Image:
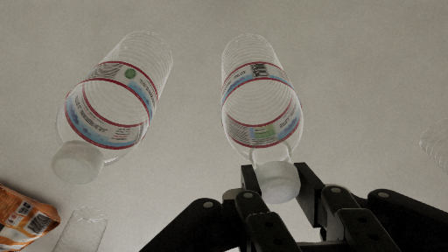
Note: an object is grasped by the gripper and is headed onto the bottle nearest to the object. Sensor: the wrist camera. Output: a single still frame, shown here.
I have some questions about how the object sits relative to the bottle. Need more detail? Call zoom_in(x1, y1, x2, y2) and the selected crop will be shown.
zoom_in(220, 120, 320, 220)
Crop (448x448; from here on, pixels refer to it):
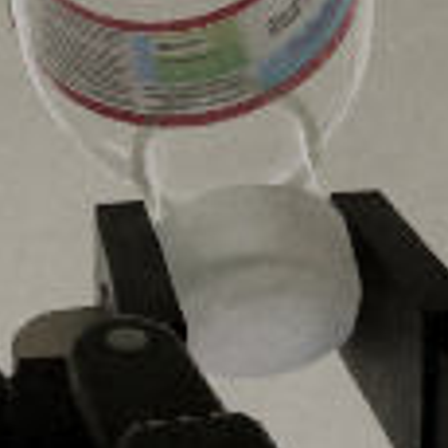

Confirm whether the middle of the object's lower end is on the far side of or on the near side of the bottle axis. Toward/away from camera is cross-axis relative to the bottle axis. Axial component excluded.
Far side

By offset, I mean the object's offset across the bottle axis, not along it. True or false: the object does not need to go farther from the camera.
True

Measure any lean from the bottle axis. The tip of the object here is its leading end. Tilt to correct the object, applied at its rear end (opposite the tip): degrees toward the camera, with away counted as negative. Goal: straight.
7°

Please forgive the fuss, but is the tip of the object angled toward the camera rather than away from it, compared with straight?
Yes

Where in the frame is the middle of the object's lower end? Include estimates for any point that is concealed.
(242, 252)

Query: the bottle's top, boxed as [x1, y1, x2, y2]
[157, 141, 318, 261]

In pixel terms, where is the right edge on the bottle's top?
(318, 186)

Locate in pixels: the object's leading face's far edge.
(256, 312)

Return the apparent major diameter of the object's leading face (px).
212

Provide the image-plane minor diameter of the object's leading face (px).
131

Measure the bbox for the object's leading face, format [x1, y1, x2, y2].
[138, 180, 347, 315]

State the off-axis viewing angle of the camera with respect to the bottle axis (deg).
44

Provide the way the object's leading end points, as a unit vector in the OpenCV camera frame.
[-0.04, -0.65, 0.76]

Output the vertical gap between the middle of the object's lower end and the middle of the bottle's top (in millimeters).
7.1

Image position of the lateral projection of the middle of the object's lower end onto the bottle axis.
(245, 240)

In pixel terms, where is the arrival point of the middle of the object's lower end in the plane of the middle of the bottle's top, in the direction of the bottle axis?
(233, 215)

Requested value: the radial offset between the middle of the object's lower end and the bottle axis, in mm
2.2
